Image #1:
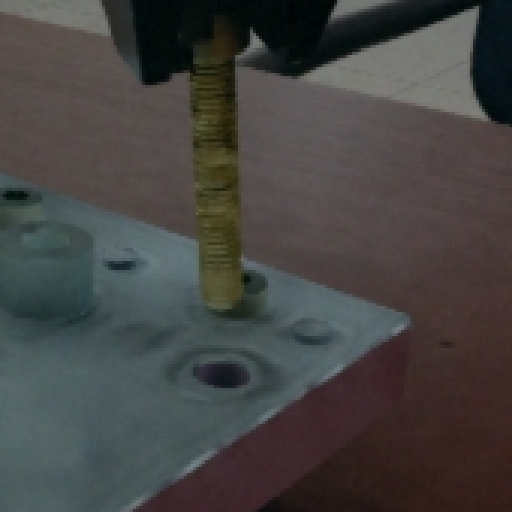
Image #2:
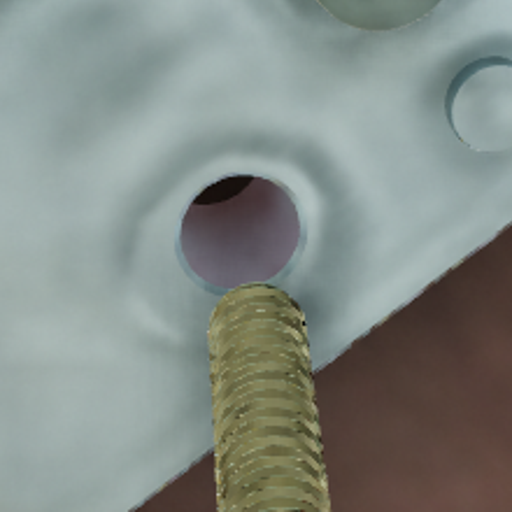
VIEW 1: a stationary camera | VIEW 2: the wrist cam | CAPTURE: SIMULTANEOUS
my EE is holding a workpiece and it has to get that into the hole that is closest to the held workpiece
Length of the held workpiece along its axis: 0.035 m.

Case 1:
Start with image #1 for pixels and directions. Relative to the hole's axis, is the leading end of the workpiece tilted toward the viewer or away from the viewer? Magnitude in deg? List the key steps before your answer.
If it were straight, the workpiece would be seen about 64° from end-on
It's seen about 59° from end-on
Its tail end leans 64 - 59 = 5° toward the viewer, so its leading end points away from the viewer
=> away, 5°
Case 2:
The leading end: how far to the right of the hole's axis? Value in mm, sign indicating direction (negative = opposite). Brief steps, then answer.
Leading end at (222, 302), hole at (223, 372)
Gap along the axis ≈ 9.2 mm
Pushed straight in, it lands at (218, 374)
Its miss has a component of 5.0 px to the left
Scale that way ≈ 8.63 px/mm
Offset = 5.0 / 8.63 = 0.6 mm
=> -0.6
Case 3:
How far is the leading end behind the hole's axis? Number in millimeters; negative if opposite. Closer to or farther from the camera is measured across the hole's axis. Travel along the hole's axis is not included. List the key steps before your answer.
Image #1: leading end at (222, 302), hole at (223, 372)
Image #2: leading end at (256, 316), hole at (241, 235)
Let g be the gap along the axis, d the offset away from image #1's camera, and s the offset to the right in image #1
s ≈ -0.6 mm
In image #1 it looks 7.8 mm out along the axis: 0.88 g + 0.48 d = 7.8
In image #2 it looks 4.0 mm out along the axis: 0.43 g - 0.7 d + 0.57 s = 4.0
Solving: g = 9.2 mm, d = -0.6 mm
=> -0.6
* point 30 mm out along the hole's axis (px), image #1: (239, 123)
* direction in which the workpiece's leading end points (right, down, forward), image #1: [0.06, 0.88, 0.47]
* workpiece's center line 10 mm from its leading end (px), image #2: (266, 422)
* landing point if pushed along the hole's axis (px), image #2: (227, 241)
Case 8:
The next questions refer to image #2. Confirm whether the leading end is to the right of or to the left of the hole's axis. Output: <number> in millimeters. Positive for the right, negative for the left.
-0.8
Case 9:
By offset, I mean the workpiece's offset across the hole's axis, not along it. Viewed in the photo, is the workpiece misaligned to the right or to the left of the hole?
Left
